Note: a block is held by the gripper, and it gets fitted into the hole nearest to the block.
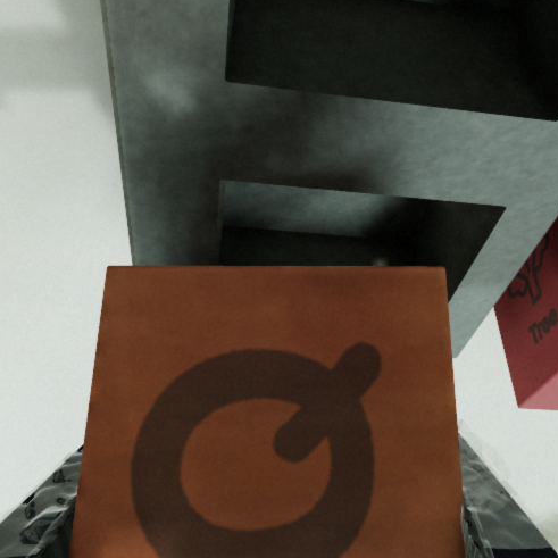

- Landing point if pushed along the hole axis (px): [286, 253]
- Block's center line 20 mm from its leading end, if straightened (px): [283, 404]
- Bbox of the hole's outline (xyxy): [211, 179, 507, 338]
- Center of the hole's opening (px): [342, 273]
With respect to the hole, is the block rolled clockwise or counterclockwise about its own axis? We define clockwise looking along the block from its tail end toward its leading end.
Counterclockwise
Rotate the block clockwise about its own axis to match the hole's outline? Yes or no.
Yes
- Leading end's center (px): [285, 298]
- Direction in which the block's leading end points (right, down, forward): [-0.02, -0.93, 0.37]
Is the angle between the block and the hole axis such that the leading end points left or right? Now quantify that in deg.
1° right
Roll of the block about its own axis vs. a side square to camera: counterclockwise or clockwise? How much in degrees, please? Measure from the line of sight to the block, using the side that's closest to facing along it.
3° counterclockwise
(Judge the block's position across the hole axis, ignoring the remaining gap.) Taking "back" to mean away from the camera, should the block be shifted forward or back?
back
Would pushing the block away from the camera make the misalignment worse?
No
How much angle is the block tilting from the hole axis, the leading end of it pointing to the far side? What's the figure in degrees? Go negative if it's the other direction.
-19
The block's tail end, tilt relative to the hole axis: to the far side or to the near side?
Far side
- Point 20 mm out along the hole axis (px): [346, 364]
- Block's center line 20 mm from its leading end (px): [283, 412]
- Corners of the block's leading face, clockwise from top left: [105, 264], [445, 262], [402, 320], [176, 322]
